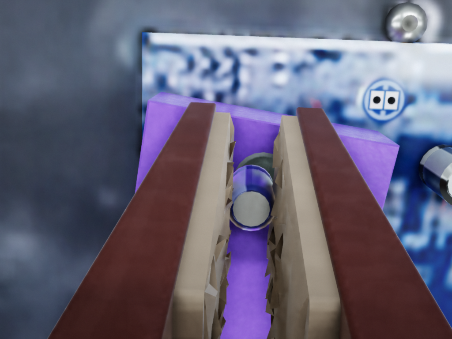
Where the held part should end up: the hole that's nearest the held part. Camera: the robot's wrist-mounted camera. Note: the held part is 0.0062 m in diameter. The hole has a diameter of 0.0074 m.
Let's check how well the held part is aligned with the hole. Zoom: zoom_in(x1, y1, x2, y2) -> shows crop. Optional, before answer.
zoom_in(170, 110, 300, 240)
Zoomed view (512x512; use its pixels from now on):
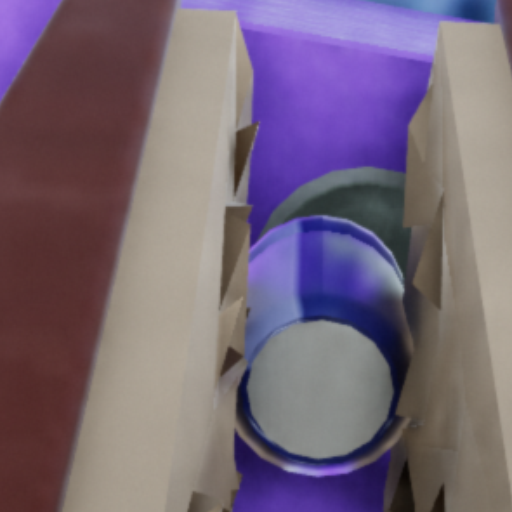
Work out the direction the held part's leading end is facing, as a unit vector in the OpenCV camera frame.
[0.05, -0.25, 0.97]
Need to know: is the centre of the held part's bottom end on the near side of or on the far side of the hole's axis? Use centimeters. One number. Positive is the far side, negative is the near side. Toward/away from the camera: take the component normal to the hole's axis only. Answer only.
+0.01
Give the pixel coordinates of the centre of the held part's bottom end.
[319, 294]
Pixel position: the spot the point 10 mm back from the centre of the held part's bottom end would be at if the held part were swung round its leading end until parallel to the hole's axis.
[324, 377]
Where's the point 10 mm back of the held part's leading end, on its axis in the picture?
[320, 381]
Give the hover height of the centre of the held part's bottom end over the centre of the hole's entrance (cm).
0.13 cm
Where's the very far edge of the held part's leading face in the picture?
[327, 374]
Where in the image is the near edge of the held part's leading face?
[311, 211]
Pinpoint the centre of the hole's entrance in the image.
[364, 278]
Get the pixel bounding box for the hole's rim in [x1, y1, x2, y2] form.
[265, 181, 463, 372]
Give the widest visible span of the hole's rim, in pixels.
199 px
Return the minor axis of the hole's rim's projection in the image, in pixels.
189 px
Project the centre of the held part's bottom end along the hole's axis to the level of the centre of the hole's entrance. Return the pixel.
[318, 284]
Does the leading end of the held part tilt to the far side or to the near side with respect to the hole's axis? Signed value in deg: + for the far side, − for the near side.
-1
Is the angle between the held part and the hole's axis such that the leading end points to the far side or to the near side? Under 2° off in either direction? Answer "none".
none
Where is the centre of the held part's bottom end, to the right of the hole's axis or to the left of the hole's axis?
left
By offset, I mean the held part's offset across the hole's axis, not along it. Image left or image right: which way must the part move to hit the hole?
Image right
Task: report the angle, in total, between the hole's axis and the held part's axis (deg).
1°
